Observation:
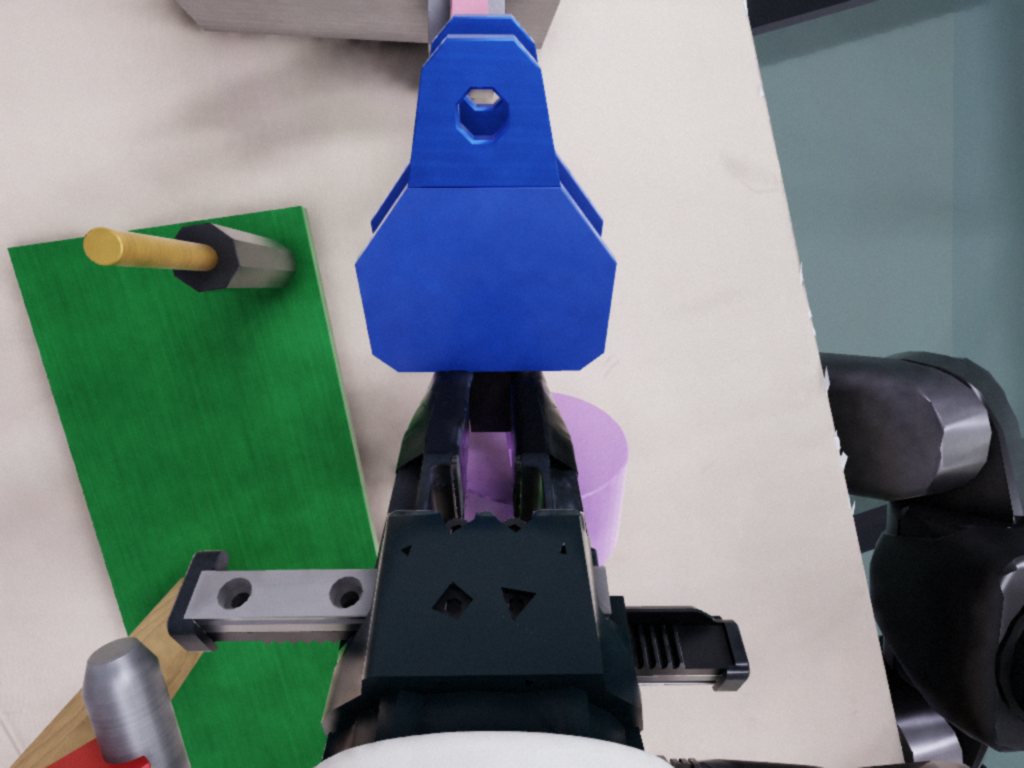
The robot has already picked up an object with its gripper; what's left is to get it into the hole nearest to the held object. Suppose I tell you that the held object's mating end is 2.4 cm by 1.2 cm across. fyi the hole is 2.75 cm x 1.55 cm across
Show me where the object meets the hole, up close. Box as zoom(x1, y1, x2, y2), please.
zoom(200, 140, 690, 630)
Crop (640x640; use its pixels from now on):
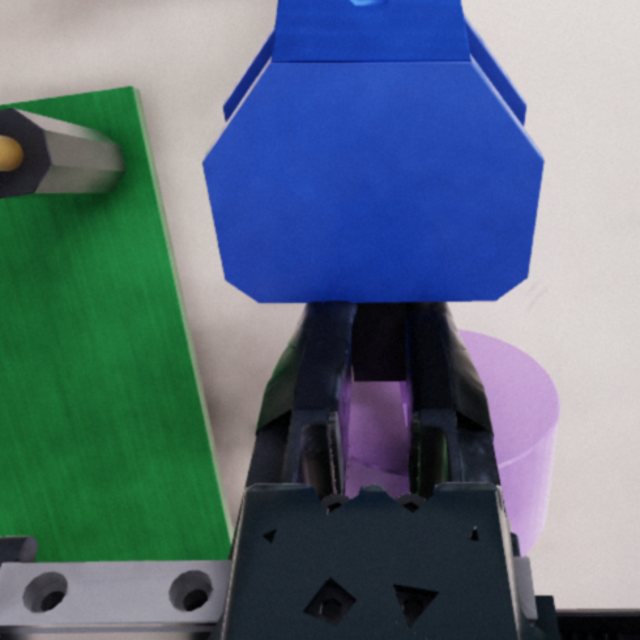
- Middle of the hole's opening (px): (432, 390)
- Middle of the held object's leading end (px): (380, 345)
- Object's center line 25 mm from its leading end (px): (378, 261)
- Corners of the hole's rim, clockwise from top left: (395, 361), (454, 357), (473, 422), (406, 427)
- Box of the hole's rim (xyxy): [395, 357, 473, 427]
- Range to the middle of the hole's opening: 18.5 cm
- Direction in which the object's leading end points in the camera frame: [-0.01, 0.75, 0.66]
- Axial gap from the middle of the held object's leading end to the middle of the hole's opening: 12.8 mm
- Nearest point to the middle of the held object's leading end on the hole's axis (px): (432, 346)
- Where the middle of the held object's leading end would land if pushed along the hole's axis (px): (381, 389)
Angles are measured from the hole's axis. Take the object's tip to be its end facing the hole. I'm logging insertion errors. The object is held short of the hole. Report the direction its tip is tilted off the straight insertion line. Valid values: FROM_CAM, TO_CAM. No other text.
FROM_CAM
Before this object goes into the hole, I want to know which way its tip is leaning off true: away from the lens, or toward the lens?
Away from the lens
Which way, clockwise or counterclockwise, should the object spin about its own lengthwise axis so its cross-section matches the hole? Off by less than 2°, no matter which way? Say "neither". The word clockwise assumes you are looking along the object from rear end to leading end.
Counterclockwise
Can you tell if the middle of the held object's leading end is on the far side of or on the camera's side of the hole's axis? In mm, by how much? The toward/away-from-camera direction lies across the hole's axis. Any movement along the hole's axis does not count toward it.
0.1 mm to the far side
